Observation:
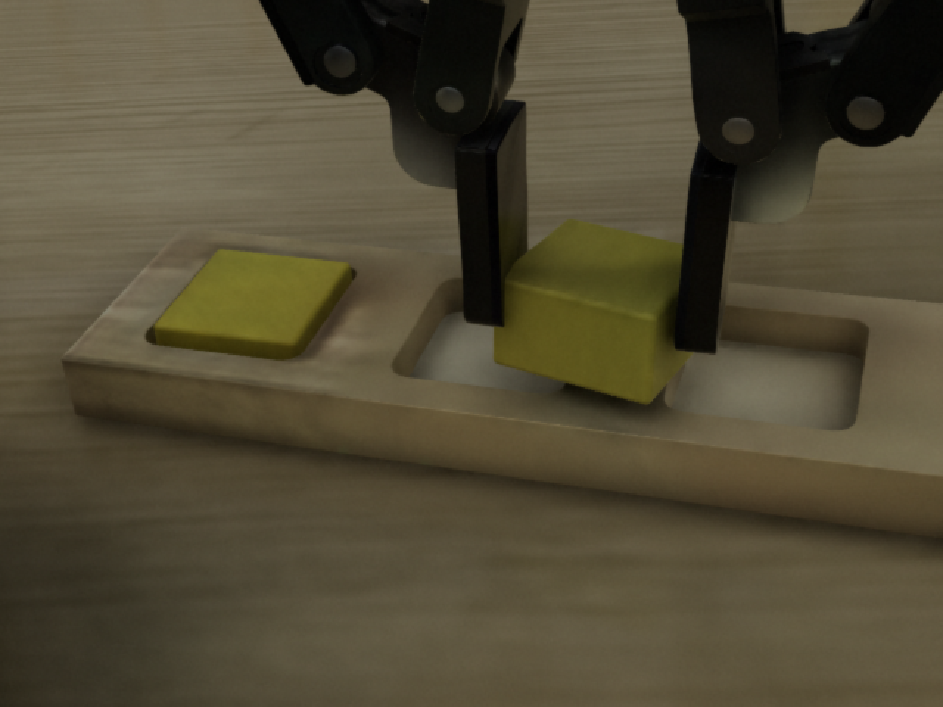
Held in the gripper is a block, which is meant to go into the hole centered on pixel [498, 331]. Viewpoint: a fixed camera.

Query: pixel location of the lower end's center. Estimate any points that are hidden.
(603, 349)
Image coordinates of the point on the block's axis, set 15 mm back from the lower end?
(608, 276)
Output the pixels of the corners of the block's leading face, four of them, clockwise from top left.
(490, 364), (563, 298), (712, 335), (648, 408)
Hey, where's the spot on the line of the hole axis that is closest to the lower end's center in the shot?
(497, 314)
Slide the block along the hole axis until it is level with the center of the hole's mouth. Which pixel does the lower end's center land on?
(603, 366)
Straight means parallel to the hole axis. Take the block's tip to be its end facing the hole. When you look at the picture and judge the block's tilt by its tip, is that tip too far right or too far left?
The tip is too far left.
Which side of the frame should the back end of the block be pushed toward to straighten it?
Left
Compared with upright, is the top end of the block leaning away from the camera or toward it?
away
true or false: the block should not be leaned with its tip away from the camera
false
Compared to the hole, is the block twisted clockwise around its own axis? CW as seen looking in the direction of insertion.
yes
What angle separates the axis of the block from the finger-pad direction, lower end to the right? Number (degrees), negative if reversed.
0
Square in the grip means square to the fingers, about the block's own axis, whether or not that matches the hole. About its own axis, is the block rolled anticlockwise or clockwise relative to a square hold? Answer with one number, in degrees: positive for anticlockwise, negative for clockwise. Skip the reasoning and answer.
-14
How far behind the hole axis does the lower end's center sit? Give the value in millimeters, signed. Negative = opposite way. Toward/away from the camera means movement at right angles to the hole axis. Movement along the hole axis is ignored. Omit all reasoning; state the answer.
-13
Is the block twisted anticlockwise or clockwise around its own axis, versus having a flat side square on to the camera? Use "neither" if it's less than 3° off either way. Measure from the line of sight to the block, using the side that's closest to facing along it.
clockwise
